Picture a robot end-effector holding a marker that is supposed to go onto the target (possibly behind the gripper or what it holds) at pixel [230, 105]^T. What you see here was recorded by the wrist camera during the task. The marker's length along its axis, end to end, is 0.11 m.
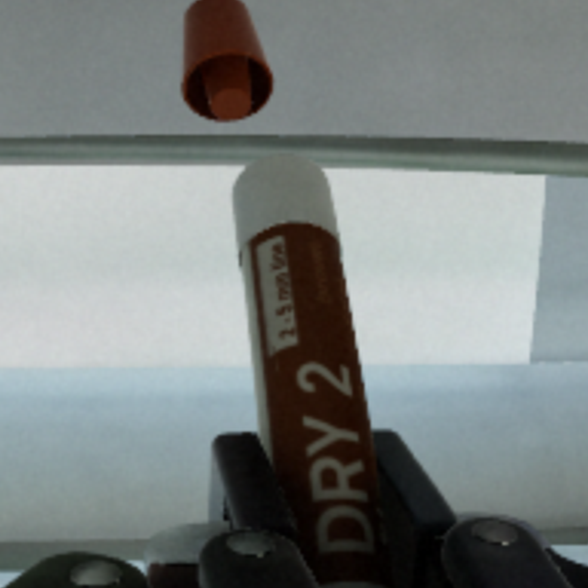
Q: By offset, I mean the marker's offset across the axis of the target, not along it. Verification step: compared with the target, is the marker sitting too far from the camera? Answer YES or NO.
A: NO
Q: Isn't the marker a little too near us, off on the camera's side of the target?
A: Yes
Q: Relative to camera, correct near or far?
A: Far
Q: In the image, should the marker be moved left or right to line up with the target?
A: Left
